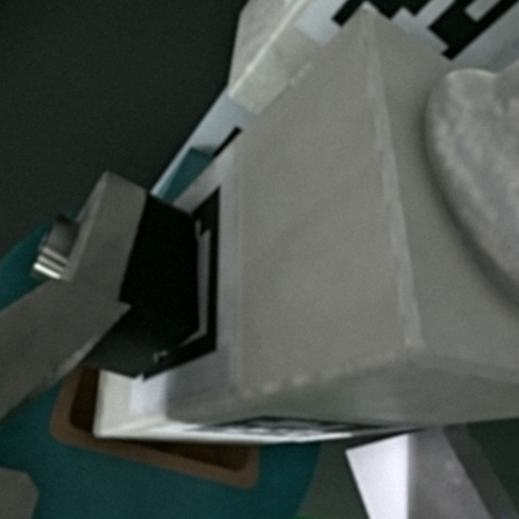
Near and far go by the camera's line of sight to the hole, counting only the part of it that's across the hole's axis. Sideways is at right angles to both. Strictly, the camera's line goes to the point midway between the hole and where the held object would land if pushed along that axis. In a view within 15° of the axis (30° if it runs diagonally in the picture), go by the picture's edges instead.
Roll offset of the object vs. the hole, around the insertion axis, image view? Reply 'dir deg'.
ccw 11

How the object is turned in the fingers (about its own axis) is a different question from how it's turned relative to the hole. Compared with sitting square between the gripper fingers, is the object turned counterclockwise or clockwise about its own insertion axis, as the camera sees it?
Counterclockwise

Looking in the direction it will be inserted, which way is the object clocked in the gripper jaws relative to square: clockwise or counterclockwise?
Counterclockwise

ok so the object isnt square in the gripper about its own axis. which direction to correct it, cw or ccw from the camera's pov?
cw

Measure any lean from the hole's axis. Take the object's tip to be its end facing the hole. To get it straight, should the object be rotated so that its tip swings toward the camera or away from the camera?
Toward the camera

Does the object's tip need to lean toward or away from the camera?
It needs to lean toward the camera.

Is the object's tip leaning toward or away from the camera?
It's leaning away from the camera.

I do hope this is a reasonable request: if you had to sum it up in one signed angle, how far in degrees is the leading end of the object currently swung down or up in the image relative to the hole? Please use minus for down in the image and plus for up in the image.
+6°

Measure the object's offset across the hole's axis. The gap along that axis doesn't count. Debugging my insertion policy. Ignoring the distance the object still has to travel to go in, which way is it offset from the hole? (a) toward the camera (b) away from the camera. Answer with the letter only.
a

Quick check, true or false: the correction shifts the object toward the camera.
False
